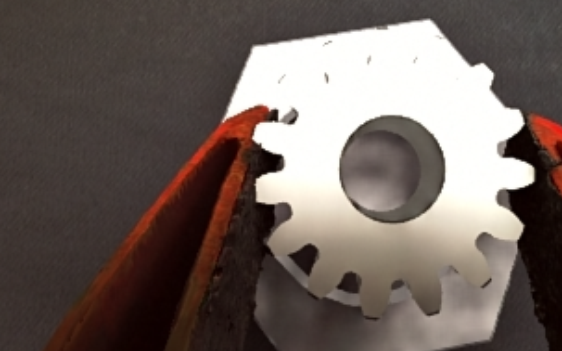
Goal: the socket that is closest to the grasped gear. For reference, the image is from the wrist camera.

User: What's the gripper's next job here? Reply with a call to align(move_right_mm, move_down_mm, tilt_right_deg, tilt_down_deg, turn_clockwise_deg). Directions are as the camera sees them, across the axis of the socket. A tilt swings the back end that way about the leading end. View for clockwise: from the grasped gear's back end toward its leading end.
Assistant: align(-2.3, 3.5, -1, 0, 0)
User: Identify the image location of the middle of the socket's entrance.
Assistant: (367, 188)
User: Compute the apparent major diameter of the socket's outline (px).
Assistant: 227 px
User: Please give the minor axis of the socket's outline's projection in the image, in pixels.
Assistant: 222 px
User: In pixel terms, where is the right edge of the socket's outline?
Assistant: (479, 188)
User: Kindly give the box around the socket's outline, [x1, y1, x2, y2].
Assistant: [256, 78, 479, 305]
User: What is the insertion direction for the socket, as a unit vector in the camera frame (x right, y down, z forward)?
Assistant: [-0.03, 0.16, 0.99]
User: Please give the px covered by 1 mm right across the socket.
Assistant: 5.1
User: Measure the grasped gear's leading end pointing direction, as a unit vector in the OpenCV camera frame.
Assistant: [-0.04, 0.17, 0.99]
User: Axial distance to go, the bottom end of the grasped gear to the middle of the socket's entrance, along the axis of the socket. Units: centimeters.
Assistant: Can't tell exactly when looking along the axis: about 0.30 to 1.50 cm. A side view would settle it.
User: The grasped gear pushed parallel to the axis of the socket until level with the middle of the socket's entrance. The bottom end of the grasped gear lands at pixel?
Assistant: (379, 170)
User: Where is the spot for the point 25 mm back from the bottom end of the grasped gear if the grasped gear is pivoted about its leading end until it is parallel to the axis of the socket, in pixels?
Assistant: (390, 169)
